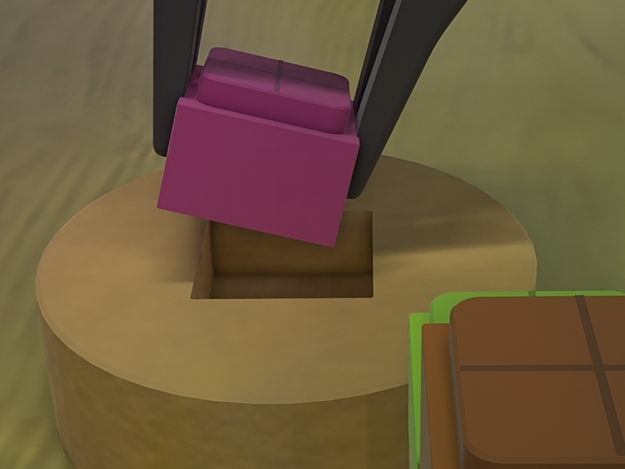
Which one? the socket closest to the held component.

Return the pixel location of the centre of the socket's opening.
(286, 252)
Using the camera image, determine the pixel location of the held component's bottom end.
(250, 200)
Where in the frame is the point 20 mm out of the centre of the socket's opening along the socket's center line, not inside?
(281, 156)
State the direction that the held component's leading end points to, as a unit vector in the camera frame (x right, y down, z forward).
[-0.23, 0.92, 0.32]
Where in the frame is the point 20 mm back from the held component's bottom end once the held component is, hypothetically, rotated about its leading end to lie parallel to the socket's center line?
(244, 100)
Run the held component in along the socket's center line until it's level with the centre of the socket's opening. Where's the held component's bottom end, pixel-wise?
(252, 245)
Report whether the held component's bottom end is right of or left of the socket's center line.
left
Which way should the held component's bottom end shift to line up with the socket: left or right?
right
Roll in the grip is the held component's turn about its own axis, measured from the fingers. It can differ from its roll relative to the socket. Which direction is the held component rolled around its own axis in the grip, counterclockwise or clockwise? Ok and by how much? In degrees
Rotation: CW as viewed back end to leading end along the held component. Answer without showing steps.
0°
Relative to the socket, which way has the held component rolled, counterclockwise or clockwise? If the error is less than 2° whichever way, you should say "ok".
ok
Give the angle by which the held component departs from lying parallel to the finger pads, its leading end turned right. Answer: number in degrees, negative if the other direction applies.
0
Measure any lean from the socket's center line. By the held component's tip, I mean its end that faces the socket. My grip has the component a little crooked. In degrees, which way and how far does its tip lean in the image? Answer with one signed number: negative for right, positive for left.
15°
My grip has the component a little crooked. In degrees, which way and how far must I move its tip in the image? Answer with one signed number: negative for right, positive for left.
-15°
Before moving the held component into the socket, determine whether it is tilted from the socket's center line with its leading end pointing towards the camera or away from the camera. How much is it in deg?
towards, 9°
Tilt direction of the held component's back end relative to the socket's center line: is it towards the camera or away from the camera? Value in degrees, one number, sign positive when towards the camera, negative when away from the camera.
-9
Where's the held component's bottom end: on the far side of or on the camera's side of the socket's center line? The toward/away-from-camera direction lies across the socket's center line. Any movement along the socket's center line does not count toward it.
far side
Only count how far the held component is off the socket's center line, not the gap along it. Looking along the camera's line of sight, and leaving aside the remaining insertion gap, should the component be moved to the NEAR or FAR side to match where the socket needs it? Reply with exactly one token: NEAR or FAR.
NEAR
